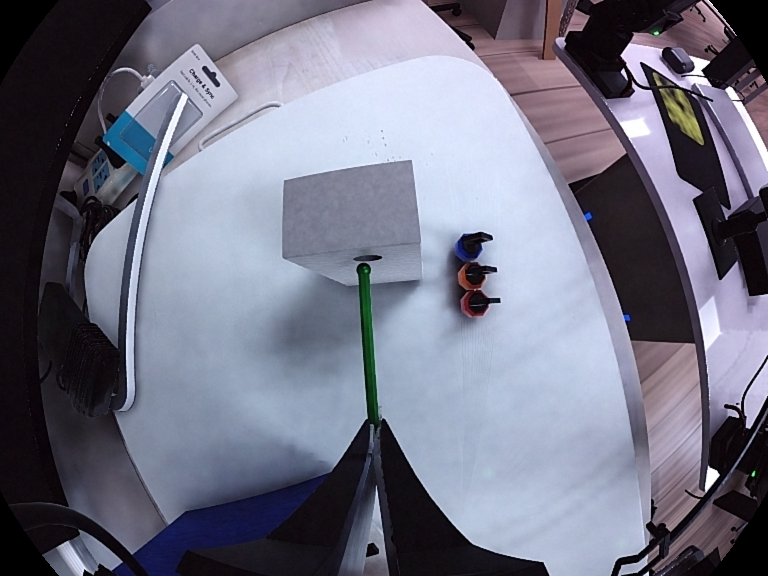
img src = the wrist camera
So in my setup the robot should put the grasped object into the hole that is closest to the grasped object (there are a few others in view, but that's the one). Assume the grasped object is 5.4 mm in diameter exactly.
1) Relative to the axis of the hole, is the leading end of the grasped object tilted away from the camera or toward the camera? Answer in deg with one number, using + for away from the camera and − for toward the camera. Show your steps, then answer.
Leading end at (363, 262)
50 mm back along its center line: (371, 399)
If it were straight, that would be at (372, 399)
The difference has a component of 0.3 px toward the camera
At about 0.69 px/mm, that's 0.3 / 0.69 = 0.4 mm
Its tail end leans asin(0.4 / 50) = 0° that way
Final answer: 0
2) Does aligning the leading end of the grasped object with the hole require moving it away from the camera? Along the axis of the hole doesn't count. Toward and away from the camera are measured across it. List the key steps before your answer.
Leading end at (363, 262), hole at (367, 258)
Gap along the axis ≈ 2.3 mm
Pushed straight in, it lands at (362, 256)
Its miss has a component of 2.2 px toward the camera
Scale that way ≈ 0.57 px/mm
Offset = 2.2 / 0.57 = 3.9 mm
Final answer: yes
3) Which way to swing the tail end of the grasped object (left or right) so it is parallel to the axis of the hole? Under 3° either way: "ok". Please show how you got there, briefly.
Leading end at (363, 262)
50 mm back along its center line: (371, 399)
If it were straight, that would be at (372, 399)
The difference has a component of 1.0 px left
At about 2.76 px/mm, that's 1.0 / 2.76 = 0.4 mm
Its tail end leans asin(0.4 / 50) = 0° that way
Final answer: ok
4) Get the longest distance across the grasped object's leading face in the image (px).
13
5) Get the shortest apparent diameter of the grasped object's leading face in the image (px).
3
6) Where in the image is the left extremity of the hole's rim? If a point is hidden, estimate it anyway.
(353, 259)
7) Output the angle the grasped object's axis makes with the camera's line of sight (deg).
78
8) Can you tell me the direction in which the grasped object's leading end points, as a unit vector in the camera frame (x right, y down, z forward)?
[-0.06, -0.99, 0.12]
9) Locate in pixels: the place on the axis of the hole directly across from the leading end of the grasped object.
(368, 264)
